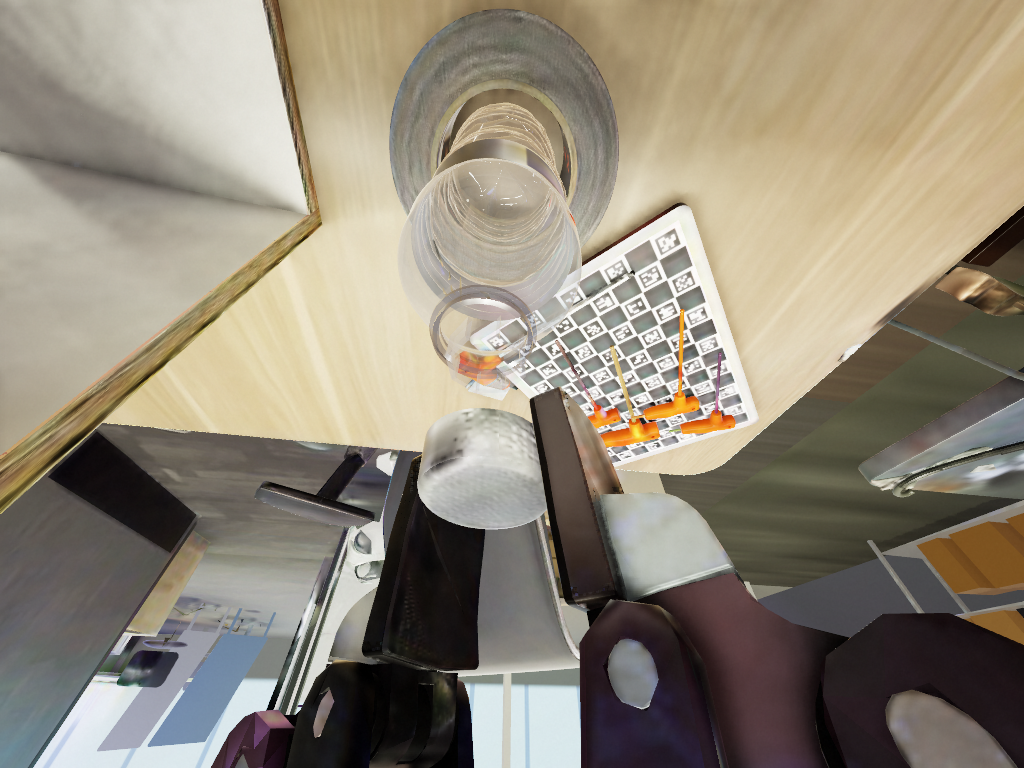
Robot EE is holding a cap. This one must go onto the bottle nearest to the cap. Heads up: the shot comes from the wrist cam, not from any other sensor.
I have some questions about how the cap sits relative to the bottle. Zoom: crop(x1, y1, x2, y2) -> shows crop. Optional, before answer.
crop(350, 270, 600, 520)
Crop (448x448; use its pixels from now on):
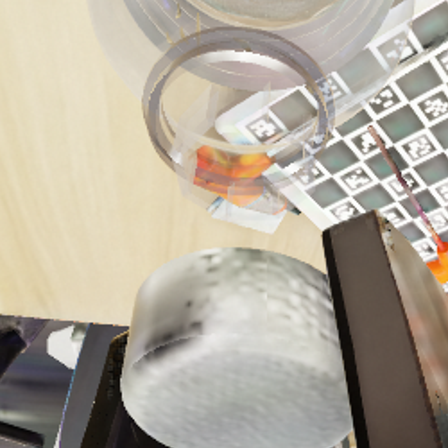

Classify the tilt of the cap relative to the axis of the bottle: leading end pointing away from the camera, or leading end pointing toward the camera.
away

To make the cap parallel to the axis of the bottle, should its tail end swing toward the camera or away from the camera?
away

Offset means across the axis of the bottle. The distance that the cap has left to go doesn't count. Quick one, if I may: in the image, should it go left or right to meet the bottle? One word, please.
left

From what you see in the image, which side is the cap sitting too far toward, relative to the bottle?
The right

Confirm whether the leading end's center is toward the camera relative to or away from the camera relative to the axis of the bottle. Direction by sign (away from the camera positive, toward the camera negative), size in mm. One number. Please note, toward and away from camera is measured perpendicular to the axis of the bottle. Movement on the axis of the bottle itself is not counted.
2.8

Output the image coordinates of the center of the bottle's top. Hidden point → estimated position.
(245, 172)

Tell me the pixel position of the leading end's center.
(245, 323)

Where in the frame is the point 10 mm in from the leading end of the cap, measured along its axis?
(239, 399)

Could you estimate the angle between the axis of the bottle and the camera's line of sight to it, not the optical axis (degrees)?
42

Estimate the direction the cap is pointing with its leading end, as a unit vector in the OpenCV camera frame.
[0.01, -0.66, 0.75]

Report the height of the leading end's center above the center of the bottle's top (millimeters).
23.4

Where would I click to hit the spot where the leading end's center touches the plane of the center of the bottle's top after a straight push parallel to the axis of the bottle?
(255, 188)
